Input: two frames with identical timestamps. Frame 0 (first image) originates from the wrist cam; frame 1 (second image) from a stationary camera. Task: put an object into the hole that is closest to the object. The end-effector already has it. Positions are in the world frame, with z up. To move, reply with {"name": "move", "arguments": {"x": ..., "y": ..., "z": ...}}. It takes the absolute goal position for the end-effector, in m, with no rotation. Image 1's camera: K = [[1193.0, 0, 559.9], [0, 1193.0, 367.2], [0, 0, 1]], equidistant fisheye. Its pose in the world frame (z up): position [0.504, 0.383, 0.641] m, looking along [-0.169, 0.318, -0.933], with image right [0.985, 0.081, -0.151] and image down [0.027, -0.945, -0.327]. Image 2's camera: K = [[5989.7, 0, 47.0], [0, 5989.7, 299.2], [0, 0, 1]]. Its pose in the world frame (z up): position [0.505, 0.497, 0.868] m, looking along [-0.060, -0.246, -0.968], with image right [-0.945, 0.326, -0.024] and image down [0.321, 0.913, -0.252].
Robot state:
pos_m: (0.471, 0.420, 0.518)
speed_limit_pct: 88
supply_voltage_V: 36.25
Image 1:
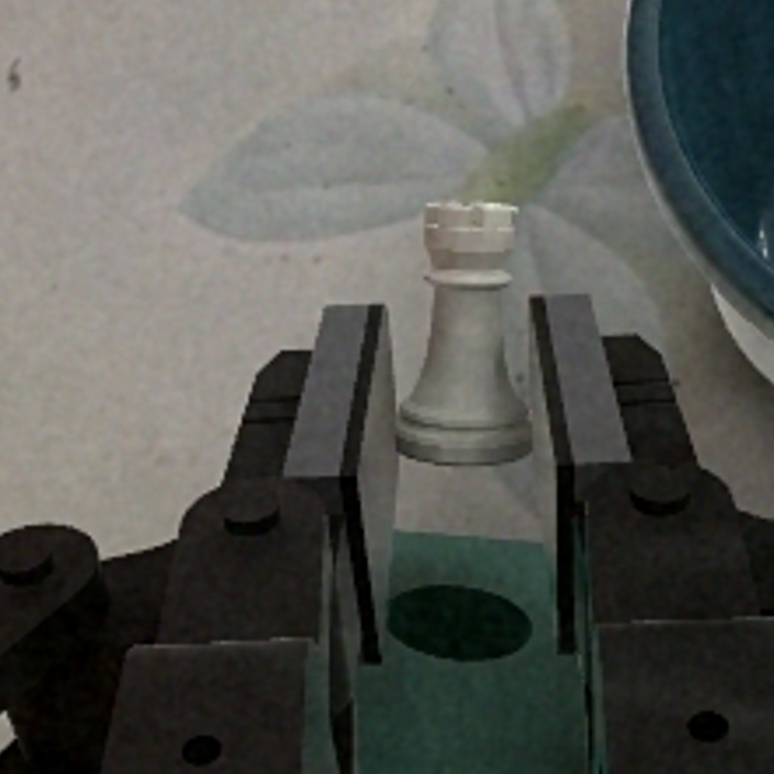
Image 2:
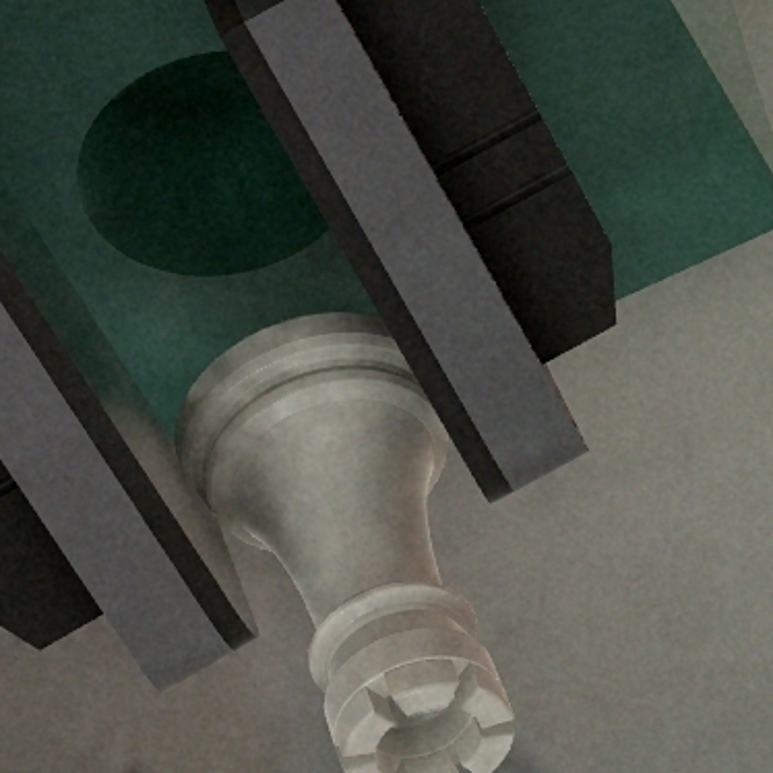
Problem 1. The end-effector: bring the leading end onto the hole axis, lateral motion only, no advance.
{"name": "move", "arguments": {"x": 0.473, "y": 0.419, "z": 0.519}}
